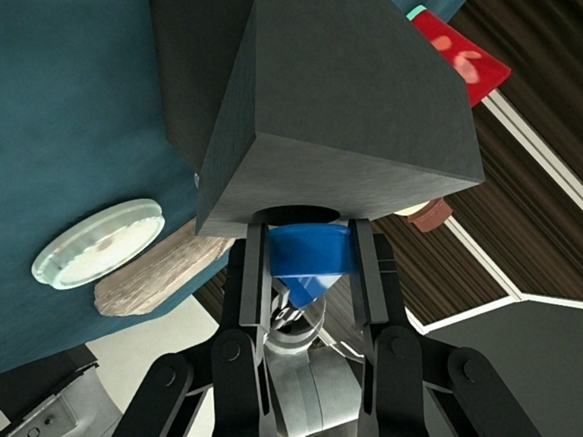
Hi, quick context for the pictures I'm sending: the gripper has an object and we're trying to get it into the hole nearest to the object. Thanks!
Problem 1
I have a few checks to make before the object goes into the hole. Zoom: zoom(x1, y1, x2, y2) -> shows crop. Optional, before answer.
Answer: zoom(220, 140, 400, 320)
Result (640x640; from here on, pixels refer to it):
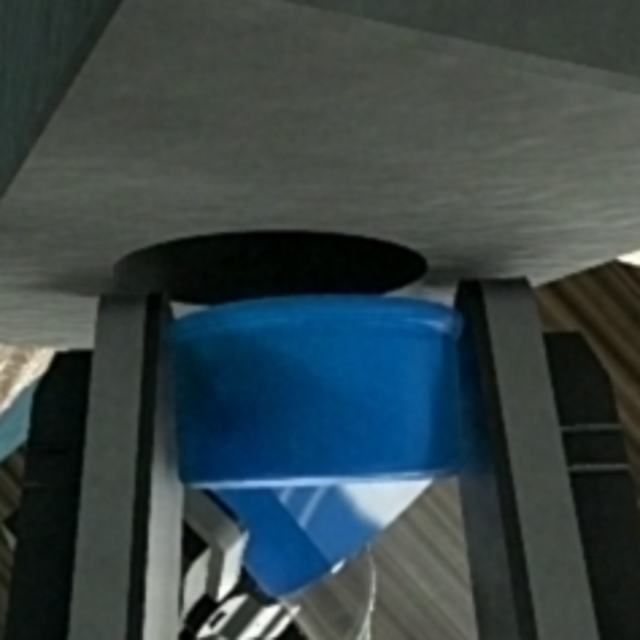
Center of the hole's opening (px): (269, 275)
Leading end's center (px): (313, 320)
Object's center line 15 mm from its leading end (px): (318, 458)
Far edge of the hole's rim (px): (273, 308)
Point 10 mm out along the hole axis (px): (272, 365)
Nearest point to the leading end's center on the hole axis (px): (270, 318)
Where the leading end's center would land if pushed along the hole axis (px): (312, 278)
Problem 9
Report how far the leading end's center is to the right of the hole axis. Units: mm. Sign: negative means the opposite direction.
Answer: 5
